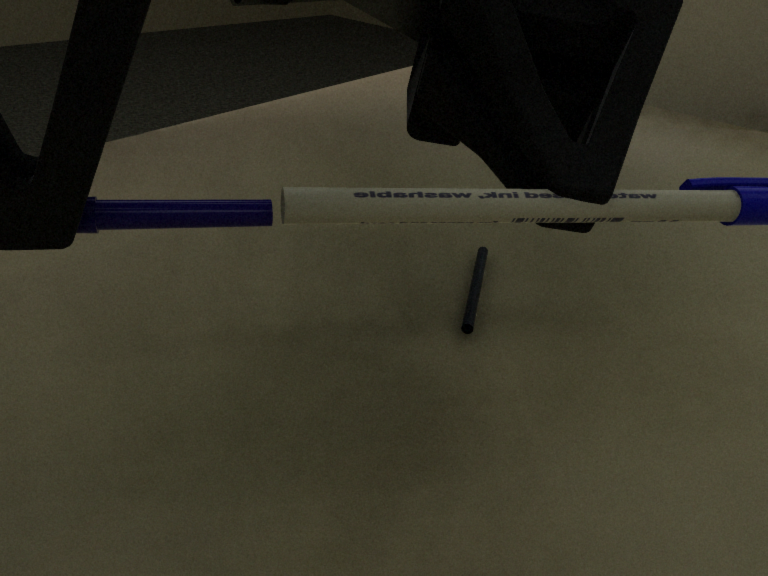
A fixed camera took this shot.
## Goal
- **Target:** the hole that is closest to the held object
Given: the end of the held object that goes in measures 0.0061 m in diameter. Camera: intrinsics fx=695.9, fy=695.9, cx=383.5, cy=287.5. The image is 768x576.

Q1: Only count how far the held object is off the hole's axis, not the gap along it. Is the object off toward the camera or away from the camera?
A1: away from the camera
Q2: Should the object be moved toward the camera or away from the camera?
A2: toward the camera
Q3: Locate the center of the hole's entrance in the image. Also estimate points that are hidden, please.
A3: (282, 205)
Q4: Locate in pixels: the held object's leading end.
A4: (271, 212)
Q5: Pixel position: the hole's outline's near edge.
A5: (284, 205)
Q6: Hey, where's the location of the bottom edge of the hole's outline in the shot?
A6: (283, 221)
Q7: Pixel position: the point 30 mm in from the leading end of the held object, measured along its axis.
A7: (129, 214)
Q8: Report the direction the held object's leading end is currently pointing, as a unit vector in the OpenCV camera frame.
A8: [0.97, -0.04, 0.26]
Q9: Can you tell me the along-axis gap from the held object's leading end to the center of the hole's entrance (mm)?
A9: 2.2 mm
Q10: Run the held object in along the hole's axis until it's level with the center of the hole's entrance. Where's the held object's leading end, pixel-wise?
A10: (281, 212)
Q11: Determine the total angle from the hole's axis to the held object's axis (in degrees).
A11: 1°
